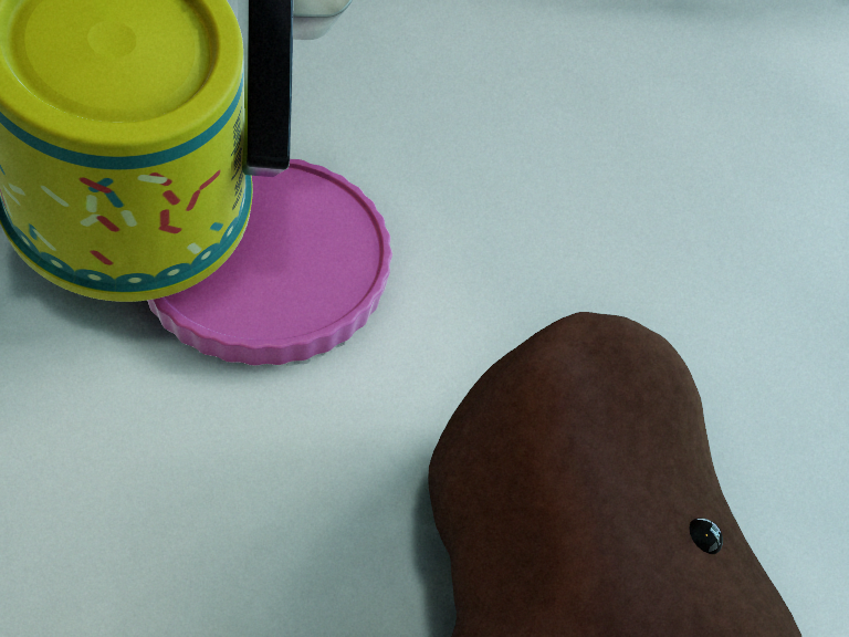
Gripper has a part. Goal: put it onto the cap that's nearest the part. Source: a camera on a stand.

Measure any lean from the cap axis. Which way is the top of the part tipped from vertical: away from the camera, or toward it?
toward
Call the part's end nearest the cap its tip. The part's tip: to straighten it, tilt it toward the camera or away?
Toward, by 15°.
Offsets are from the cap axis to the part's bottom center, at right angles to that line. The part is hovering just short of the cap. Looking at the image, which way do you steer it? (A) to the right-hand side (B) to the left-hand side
A
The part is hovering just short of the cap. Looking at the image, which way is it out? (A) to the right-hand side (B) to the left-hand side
B
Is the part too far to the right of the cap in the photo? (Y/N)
N
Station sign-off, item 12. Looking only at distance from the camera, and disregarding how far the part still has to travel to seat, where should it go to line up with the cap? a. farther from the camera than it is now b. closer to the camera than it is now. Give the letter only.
b
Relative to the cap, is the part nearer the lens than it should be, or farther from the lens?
Farther
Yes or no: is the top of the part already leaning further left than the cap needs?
no
